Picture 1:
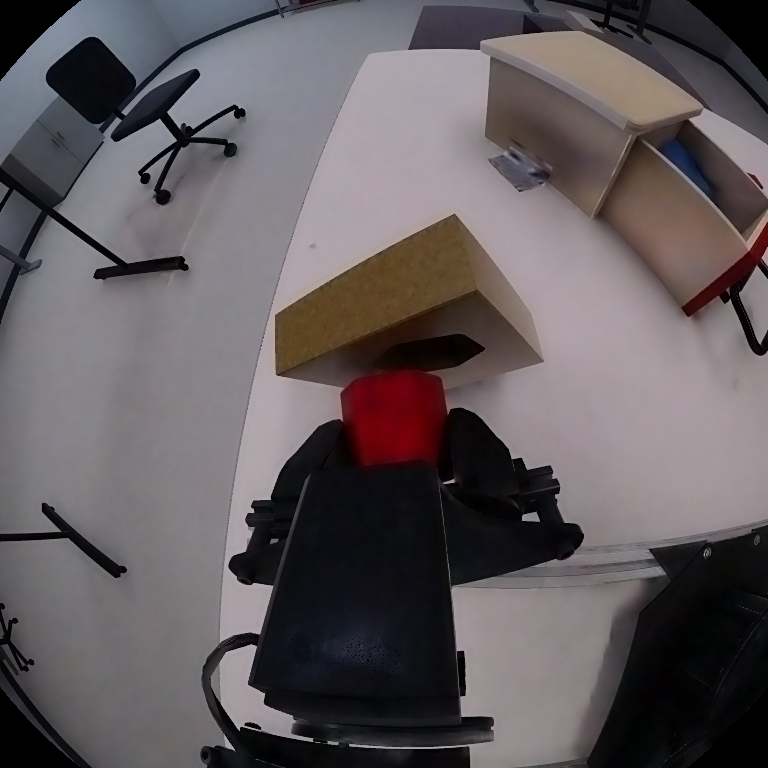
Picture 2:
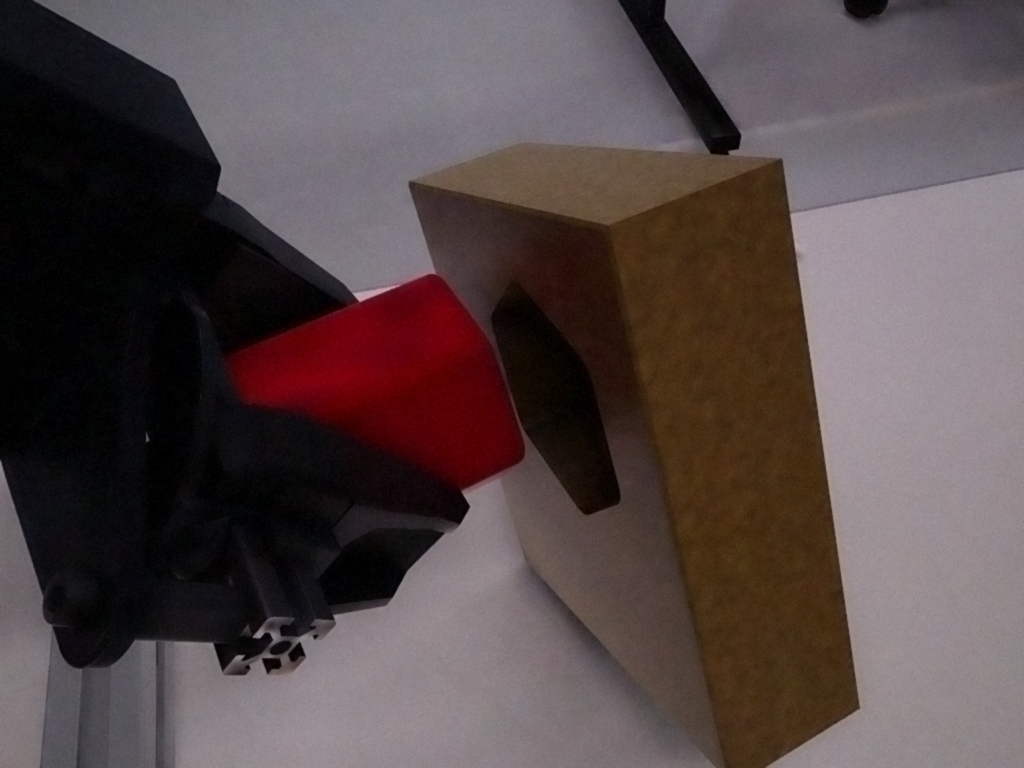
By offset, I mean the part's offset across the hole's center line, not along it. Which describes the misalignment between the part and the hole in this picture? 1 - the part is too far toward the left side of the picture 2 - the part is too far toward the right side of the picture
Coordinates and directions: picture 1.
1
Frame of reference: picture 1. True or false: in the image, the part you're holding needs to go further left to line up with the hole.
False
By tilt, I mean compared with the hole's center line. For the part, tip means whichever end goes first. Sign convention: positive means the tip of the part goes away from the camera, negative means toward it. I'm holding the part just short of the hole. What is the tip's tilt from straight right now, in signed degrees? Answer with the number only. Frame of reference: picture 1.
-2
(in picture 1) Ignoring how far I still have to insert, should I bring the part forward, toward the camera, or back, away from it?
I should bring it forward.
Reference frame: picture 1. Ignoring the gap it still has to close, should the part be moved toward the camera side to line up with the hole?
Yes
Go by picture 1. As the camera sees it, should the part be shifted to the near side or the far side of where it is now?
the near side
